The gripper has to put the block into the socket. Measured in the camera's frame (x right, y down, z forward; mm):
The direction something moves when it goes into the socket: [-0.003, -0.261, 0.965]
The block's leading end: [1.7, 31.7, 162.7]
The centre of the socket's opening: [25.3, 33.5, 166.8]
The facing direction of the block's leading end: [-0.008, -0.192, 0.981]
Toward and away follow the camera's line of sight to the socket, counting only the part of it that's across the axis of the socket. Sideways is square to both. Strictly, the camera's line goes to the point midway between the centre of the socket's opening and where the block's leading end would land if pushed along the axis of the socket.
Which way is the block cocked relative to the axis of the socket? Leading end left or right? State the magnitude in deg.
1.0 deg left
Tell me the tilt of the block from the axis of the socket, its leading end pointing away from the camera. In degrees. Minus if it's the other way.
3.9
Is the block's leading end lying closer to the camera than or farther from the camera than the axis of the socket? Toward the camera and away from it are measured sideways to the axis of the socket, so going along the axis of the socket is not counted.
closer
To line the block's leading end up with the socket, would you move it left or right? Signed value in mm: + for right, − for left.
23
